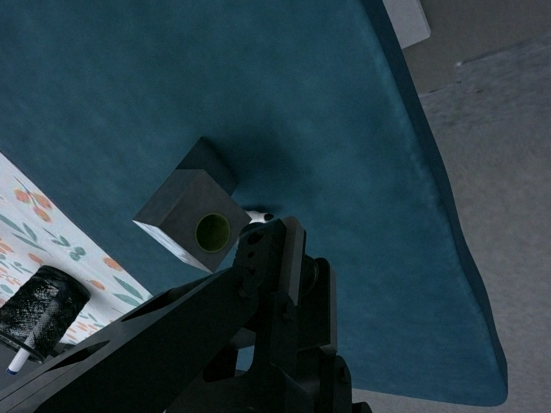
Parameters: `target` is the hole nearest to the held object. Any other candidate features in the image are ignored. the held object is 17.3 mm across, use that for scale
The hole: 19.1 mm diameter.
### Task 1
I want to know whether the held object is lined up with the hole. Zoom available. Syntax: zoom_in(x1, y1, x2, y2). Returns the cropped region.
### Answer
zoom_in(150, 190, 300, 340)
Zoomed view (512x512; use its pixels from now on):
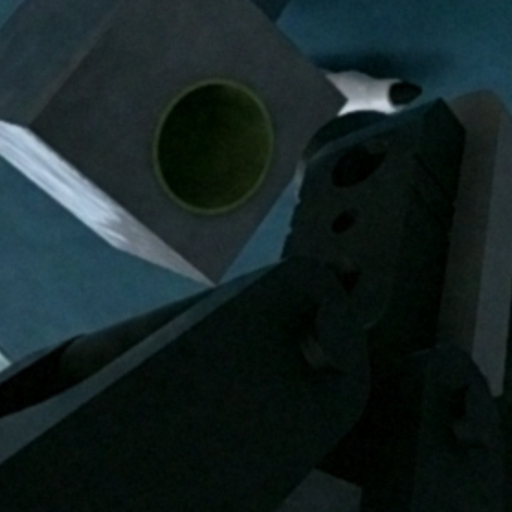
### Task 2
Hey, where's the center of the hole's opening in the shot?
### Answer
[215, 146]
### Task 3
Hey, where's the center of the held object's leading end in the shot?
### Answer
[356, 173]
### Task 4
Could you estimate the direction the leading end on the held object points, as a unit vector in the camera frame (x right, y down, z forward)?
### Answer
[-0.45, -0.25, 0.86]
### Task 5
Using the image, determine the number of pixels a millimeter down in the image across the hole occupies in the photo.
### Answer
6.6
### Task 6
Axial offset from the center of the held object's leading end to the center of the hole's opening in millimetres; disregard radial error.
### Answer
39 mm
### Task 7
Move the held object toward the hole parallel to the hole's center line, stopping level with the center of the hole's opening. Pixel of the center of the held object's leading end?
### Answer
[206, 137]
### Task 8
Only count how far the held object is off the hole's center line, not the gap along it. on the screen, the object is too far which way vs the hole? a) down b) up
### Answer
b
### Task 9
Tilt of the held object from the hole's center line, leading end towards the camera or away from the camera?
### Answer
Away
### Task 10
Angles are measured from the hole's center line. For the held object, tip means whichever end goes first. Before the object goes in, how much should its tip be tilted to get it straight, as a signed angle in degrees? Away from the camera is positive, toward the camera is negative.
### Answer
-8°
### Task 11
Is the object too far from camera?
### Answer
No
